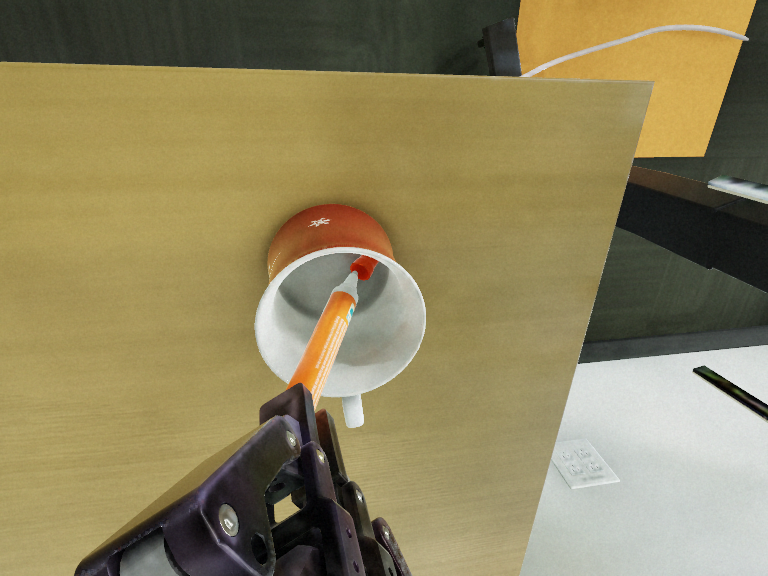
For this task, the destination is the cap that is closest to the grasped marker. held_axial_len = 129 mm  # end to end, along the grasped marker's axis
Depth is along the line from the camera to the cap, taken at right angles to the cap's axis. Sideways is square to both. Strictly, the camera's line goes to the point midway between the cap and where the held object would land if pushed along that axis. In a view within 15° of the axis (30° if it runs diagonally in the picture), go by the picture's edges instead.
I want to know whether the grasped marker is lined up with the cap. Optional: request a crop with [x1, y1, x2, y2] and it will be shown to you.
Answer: [300, 230, 400, 330]
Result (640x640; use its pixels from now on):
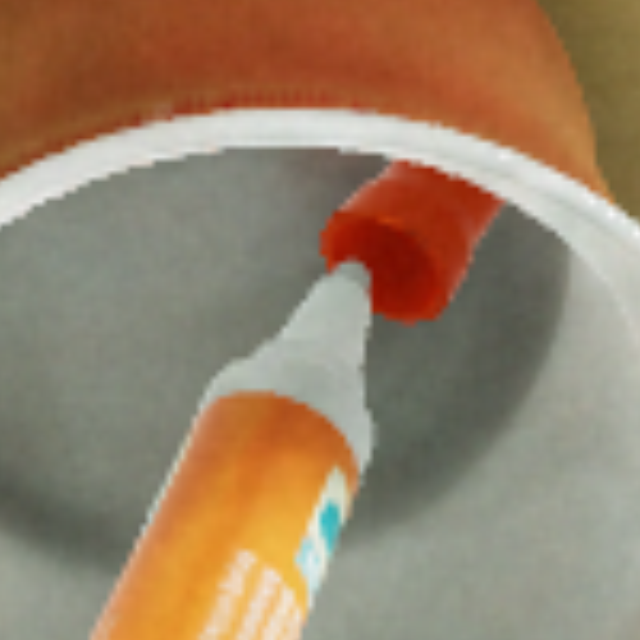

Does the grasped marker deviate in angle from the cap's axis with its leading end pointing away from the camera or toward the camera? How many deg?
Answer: Away, 12 deg

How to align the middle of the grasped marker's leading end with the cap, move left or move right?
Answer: Right

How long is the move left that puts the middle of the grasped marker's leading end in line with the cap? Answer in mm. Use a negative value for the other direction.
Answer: -2

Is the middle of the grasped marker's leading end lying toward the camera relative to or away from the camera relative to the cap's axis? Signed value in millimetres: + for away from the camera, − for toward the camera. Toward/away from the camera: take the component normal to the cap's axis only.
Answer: -3

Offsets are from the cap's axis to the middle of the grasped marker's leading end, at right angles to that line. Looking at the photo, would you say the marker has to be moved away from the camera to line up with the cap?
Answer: Yes

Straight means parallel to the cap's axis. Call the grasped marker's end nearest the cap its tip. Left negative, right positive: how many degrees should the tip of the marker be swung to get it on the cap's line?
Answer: 9°

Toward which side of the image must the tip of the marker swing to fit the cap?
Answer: Right

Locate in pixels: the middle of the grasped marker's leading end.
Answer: [355, 271]

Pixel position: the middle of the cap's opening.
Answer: [385, 267]

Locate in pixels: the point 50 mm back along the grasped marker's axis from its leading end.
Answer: [212, 602]

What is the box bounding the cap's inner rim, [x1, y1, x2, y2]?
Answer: [331, 218, 439, 314]

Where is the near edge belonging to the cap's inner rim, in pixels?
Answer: [409, 236]

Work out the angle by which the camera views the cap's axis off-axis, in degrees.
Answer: 50 deg

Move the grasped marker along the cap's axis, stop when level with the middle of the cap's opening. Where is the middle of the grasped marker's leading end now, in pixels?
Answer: [378, 241]
